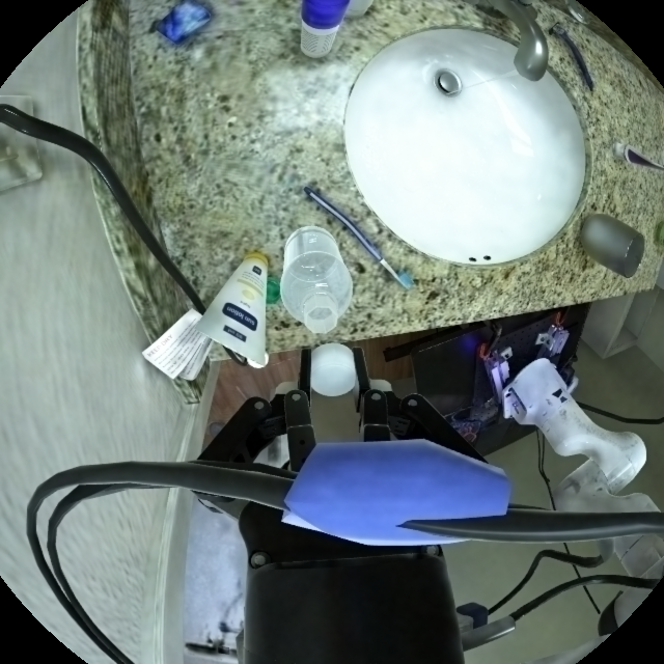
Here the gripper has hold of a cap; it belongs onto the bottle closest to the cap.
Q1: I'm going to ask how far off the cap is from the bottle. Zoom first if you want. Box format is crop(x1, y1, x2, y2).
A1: crop(260, 290, 400, 430)
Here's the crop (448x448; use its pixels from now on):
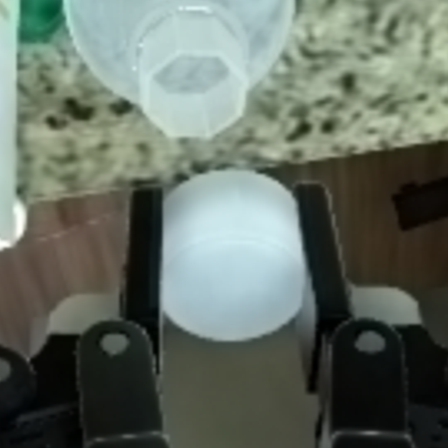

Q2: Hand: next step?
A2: Swing the cap's tail end 5° right, pivoting on its leading end. Move the cap 2.2 mm left and 14.6 mm to the near side. Then slide it straight on.

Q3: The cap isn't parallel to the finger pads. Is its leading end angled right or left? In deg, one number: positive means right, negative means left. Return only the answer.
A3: 1

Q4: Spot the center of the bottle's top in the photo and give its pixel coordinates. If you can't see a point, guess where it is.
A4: [194, 95]

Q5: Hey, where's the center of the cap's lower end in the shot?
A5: [229, 225]

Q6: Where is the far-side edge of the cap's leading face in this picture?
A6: [238, 277]

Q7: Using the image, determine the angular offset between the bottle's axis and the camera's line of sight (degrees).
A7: 33°

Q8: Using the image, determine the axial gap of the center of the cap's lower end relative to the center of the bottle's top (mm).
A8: 26.3 mm

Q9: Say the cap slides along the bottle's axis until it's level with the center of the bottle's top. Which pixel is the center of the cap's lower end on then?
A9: [214, 148]

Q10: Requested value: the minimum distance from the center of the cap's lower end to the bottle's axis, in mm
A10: 14.8 mm
